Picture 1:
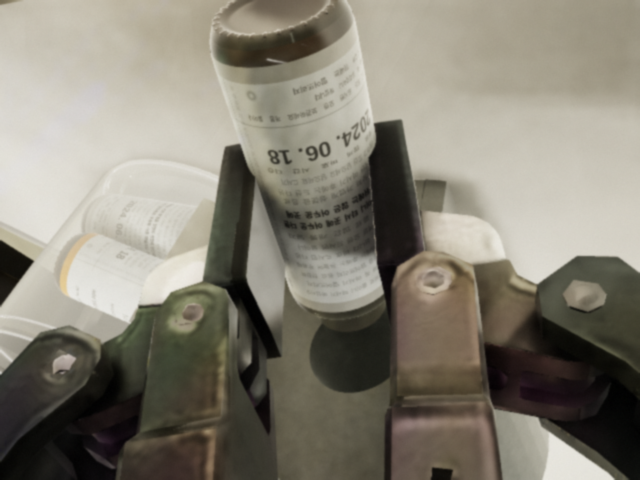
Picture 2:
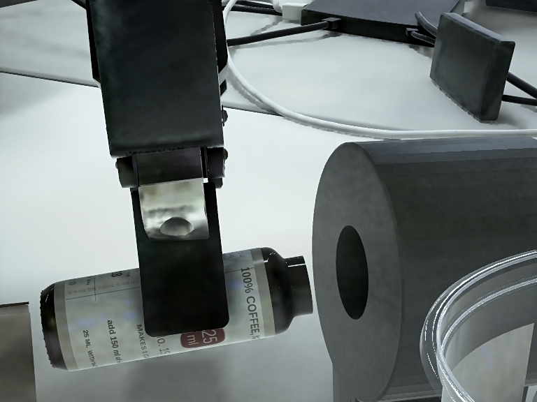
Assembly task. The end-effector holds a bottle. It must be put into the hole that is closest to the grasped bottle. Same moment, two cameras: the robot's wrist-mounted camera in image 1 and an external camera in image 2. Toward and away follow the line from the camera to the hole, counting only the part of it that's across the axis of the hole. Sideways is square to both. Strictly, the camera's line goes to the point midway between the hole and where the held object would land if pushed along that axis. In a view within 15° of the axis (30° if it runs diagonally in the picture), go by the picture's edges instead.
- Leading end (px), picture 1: (351, 304)
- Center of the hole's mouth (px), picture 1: (358, 343)
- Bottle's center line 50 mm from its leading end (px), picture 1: (302, 115)
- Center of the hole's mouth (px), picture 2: (351, 272)
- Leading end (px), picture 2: (307, 284)
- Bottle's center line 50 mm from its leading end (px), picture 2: (123, 316)
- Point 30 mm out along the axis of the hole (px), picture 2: (244, 280)
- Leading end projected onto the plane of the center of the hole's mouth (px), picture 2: (348, 281)
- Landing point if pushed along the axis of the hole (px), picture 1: (369, 332)
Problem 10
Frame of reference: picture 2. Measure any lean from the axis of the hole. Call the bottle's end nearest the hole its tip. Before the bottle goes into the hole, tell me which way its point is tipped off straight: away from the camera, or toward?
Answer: Toward
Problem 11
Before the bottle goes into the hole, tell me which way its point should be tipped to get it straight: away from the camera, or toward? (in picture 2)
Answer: Away
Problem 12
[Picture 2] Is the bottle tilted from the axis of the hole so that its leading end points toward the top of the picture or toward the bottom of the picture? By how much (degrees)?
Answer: Up, 5 degrees
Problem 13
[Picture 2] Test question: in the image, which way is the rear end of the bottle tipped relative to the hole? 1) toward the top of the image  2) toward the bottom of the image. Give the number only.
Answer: 2
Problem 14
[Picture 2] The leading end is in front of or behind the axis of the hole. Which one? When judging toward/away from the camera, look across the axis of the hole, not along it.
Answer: Behind
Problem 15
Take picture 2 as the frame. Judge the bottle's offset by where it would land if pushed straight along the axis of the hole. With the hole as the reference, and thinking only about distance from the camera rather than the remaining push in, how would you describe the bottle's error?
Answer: Further from the camera than the target
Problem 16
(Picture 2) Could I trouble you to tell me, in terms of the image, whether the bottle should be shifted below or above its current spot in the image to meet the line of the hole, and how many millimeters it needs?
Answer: Above, 2.4 mm
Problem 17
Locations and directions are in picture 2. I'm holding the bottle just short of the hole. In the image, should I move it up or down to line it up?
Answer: up
